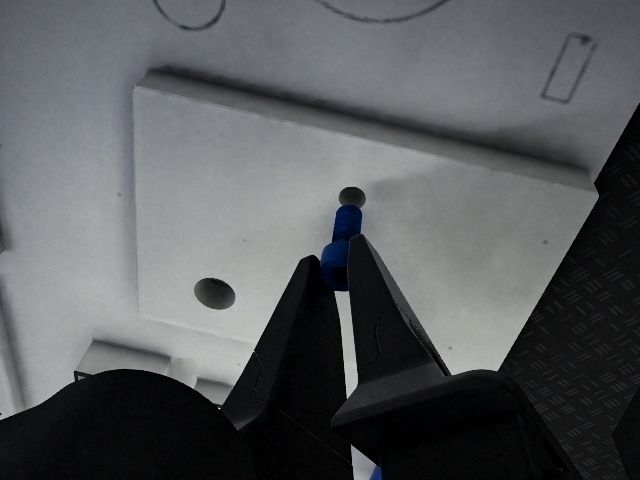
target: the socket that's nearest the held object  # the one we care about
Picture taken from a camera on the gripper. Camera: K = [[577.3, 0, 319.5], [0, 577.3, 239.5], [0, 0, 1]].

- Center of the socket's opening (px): (352,198)
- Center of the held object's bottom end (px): (349,213)
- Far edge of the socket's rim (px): (350,209)
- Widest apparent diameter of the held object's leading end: 26 px
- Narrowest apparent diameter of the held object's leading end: 21 px
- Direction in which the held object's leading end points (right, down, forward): [0.12, -0.65, 0.75]
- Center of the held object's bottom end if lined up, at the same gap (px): (348,220)
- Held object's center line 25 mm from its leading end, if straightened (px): (340,264)
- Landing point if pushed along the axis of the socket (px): (353,192)
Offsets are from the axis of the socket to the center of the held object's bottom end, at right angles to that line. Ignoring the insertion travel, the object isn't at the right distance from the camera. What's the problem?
It's too close to the camera.
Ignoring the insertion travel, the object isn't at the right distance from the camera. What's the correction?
Move it farther from the camera.
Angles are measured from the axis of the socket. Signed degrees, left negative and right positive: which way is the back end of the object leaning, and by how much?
+1.7°
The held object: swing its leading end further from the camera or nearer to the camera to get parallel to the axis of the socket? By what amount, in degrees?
Further, 3.1°
